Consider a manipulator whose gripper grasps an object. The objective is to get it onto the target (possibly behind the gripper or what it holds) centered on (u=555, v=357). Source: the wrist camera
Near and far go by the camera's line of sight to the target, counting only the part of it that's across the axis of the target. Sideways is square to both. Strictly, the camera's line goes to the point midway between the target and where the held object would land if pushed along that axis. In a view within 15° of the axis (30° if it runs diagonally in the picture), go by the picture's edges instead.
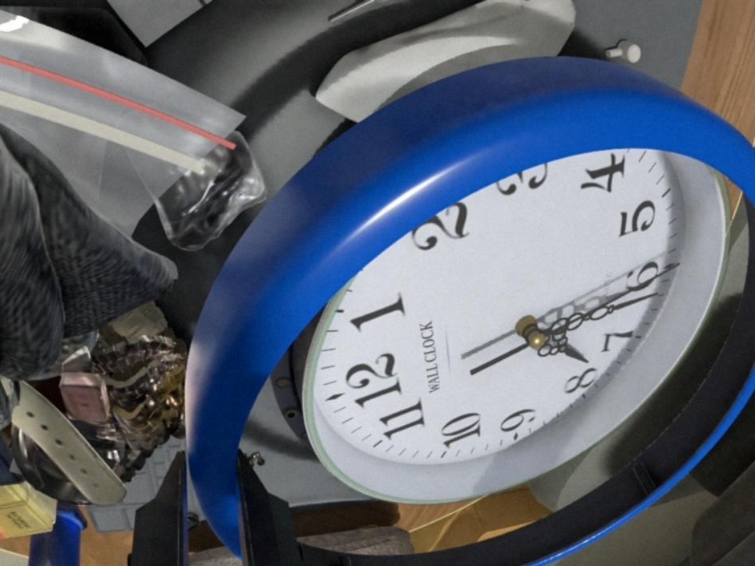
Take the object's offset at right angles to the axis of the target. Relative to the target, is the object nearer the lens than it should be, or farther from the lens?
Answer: Nearer
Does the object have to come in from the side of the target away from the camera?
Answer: No
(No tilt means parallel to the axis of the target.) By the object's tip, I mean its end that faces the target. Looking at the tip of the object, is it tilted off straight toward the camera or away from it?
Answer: Away
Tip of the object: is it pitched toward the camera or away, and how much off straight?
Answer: Away, 4°
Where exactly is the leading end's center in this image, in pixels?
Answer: [516, 394]
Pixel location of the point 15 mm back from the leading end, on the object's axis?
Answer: [532, 423]
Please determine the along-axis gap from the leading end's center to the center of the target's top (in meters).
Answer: 0.017
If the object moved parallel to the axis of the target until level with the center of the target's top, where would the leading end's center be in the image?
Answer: [496, 362]
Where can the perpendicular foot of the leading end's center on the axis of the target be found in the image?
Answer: [575, 386]
